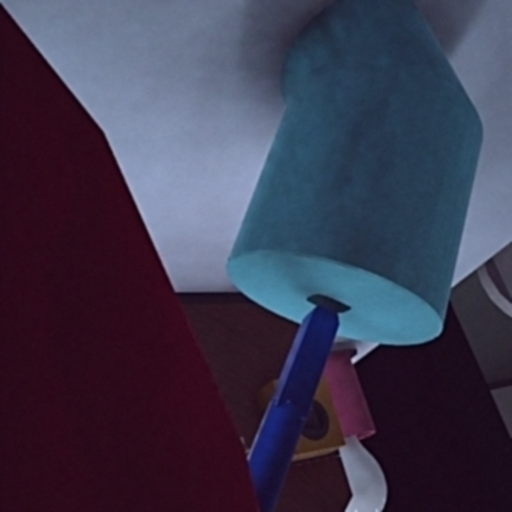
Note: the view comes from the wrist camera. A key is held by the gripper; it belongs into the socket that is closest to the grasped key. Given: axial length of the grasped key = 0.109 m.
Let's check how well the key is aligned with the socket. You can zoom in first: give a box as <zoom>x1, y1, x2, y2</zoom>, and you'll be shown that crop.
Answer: <zoom>220, 280, 380, 440</zoom>
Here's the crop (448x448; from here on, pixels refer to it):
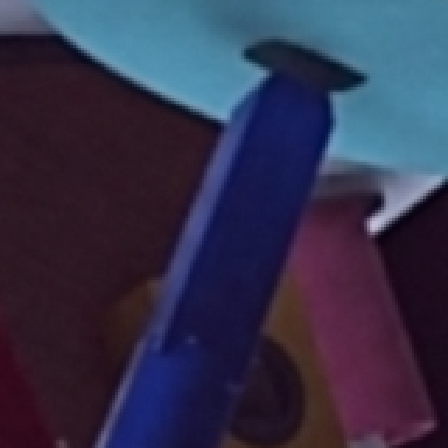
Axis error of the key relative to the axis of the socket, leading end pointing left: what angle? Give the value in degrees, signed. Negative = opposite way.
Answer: -3
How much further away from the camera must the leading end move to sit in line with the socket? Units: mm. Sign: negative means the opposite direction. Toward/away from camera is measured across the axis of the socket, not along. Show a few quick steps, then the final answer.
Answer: Leading end at (292, 90), socket at (303, 67)
Gap along the axis ≈ 3.2 mm
Pushed straight in, it lands at (301, 60)
Its miss has a component of 5.6 px closer to the camera
Scale that way ≈ 3.14 px/mm
Offset = 5.6 / 3.14 = 1.8 mm
=> 1.8
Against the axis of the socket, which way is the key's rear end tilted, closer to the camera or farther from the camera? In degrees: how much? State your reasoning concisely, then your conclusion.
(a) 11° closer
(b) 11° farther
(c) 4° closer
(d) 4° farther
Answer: If it were straight, the key would be seen about 73° from end-on
It's seen about 62° from end-on
Its rear end leans 73 - 62 = 11° closer to the camera, so its leading end points farther from the camera
=> a
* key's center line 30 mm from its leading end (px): (184, 379)
